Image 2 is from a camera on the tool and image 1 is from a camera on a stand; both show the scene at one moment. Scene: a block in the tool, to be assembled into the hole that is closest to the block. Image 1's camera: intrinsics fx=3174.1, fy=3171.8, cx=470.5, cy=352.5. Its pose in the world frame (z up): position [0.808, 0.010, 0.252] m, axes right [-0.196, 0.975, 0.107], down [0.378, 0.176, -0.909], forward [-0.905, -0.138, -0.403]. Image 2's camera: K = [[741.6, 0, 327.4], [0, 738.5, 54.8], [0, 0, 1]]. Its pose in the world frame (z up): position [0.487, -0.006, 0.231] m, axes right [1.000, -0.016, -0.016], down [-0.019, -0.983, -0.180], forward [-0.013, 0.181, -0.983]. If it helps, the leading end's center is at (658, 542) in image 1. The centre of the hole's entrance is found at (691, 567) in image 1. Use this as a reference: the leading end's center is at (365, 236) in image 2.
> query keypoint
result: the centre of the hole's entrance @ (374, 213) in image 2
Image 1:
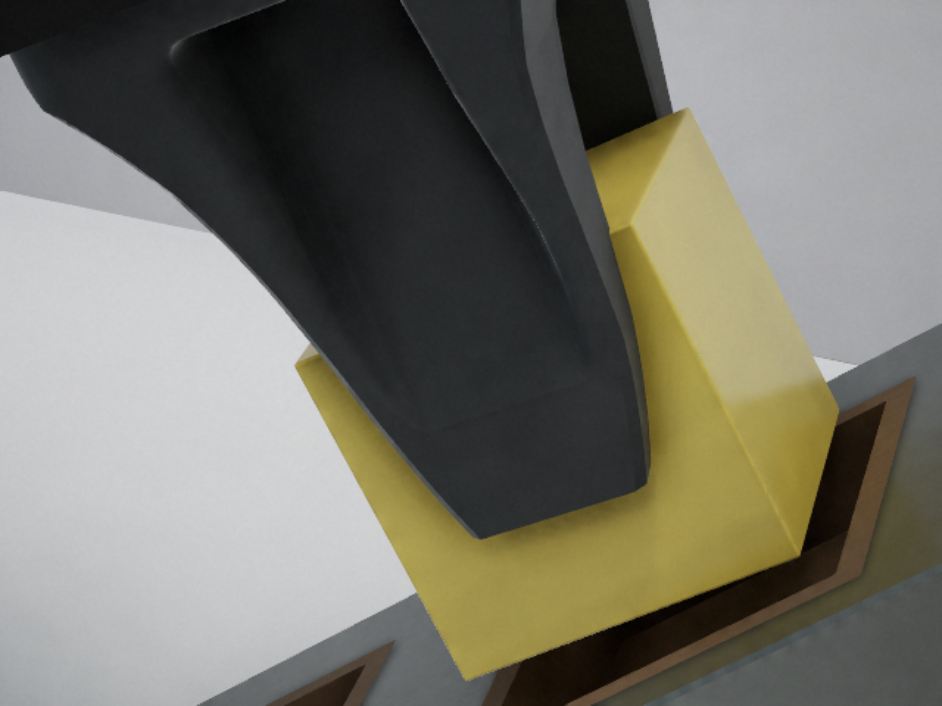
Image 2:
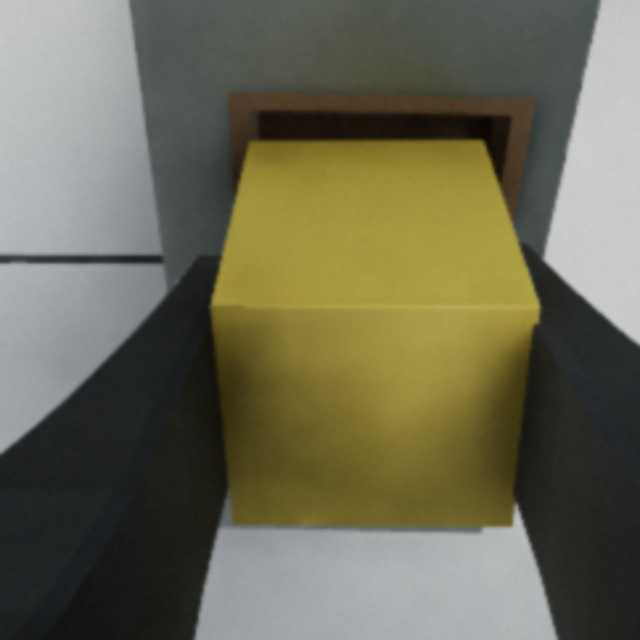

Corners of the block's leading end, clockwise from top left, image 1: (535, 529), (841, 410), (801, 557), (464, 683)
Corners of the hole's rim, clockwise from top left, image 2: (249, 110), (512, 115), (480, 300), (257, 295)
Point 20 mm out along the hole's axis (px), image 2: (379, 298)
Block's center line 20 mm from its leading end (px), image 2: (368, 316)
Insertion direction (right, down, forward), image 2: [0.01, -0.50, 0.87]
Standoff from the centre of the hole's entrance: 0.37 cm
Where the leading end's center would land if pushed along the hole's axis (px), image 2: (364, 222)
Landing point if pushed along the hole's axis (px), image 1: (676, 568)
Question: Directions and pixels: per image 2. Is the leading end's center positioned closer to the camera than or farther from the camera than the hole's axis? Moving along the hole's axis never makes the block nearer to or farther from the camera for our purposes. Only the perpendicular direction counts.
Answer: Farther
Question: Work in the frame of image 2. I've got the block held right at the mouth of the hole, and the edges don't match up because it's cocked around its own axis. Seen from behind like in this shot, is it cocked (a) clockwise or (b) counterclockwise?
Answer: b
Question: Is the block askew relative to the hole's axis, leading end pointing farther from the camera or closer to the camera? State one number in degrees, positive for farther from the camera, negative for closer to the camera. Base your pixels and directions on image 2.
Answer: 6
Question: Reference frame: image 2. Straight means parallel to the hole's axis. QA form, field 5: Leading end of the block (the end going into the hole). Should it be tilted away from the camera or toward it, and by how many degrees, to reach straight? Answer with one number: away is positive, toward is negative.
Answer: -6°
